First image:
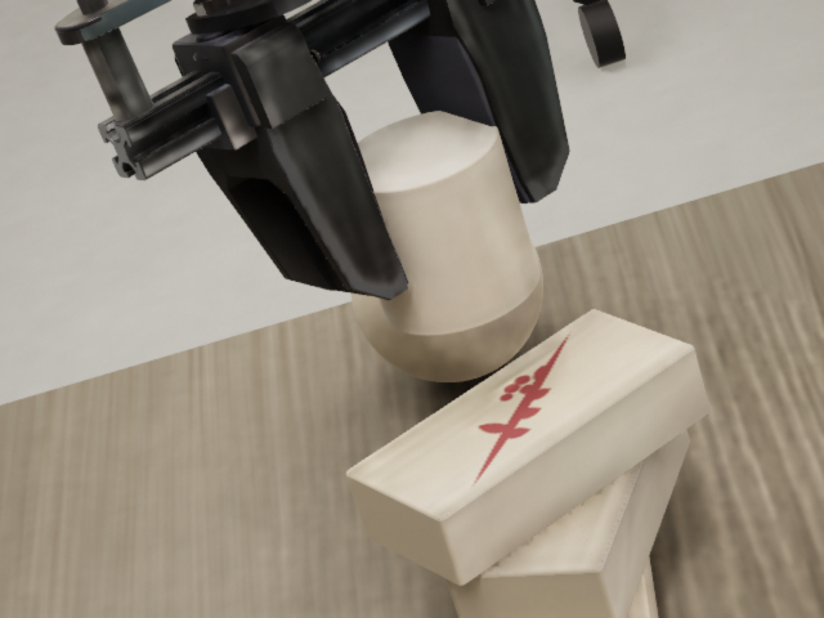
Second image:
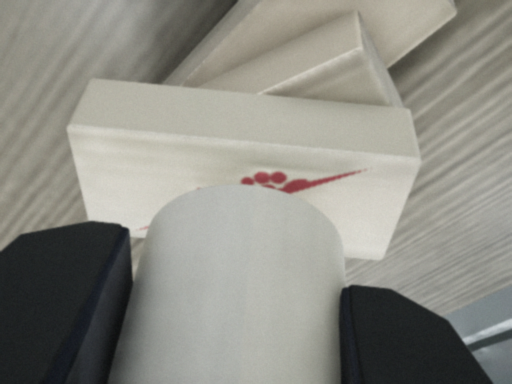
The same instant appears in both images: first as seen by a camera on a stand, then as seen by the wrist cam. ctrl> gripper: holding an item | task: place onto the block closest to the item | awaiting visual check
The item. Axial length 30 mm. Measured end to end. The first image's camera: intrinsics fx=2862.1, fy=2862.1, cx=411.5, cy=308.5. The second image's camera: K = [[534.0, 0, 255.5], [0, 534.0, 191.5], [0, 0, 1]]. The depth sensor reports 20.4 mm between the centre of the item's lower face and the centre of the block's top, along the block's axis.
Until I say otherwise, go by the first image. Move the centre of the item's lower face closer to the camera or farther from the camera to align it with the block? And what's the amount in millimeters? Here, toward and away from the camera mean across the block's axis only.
closer, 10.3 mm
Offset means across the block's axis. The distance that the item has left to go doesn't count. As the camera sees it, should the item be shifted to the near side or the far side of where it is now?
the near side
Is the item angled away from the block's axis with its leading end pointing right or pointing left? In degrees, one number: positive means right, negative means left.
0.2
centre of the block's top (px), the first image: (520, 408)
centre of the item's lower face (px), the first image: (461, 293)
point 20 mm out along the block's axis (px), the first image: (492, 314)
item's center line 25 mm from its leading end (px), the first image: (424, 172)
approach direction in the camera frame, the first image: [0.27, 0.84, 0.47]
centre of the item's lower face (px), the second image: (244, 252)
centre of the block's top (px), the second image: (240, 201)
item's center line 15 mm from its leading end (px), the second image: (235, 345)
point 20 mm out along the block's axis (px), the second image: (229, 290)
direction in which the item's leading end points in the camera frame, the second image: [0.06, -0.71, 0.70]
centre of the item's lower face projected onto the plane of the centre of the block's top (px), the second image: (253, 159)
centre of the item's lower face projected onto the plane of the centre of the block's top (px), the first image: (490, 387)
